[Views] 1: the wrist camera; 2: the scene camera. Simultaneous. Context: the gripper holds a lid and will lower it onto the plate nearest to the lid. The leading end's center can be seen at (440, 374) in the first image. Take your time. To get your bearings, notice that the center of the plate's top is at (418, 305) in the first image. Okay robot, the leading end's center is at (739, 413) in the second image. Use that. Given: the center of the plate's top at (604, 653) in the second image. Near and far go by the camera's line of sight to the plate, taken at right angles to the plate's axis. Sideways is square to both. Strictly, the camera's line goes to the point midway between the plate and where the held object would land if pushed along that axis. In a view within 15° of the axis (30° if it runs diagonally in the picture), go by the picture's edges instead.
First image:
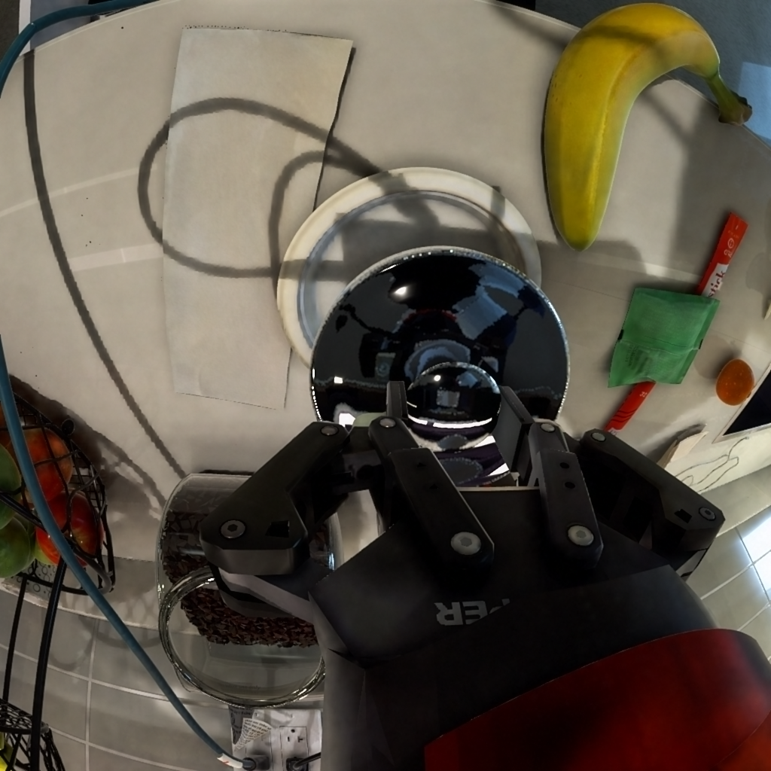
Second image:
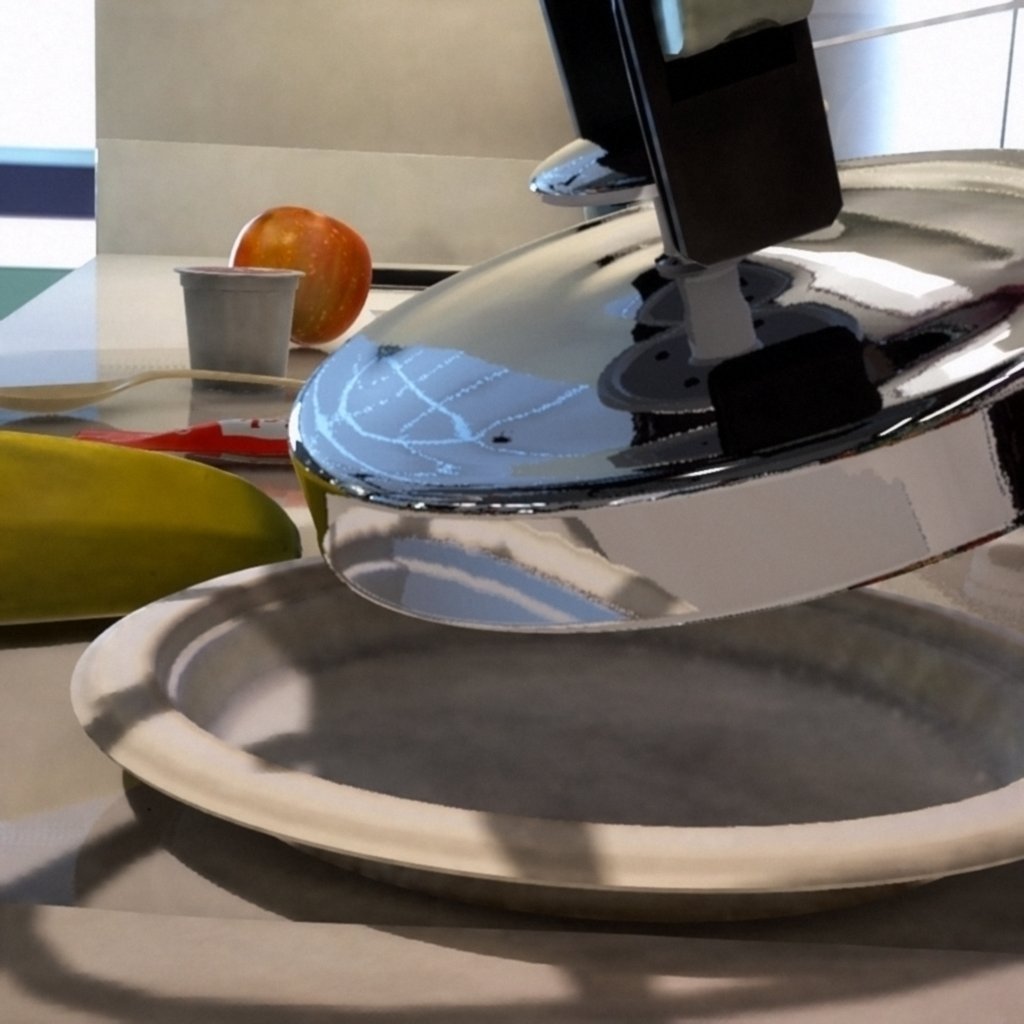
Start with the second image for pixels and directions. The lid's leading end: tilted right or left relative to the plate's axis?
right
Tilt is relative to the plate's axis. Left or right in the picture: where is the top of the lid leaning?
Left
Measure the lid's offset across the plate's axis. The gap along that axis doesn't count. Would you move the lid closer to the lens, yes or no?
Yes
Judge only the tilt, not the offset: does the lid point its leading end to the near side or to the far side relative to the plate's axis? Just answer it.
far side
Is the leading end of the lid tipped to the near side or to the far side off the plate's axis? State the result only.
far side
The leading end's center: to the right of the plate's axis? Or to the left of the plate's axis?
right
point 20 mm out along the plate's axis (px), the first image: (425, 325)
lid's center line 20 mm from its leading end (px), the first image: (445, 389)
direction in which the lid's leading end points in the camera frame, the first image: [0.01, -0.39, 0.92]
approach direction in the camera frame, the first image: [-0.12, -0.68, 0.73]
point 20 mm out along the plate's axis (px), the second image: (612, 519)
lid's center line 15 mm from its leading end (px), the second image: (717, 320)
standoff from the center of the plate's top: 34.7 mm
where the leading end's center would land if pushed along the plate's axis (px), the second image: (723, 637)
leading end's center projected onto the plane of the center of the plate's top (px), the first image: (426, 335)
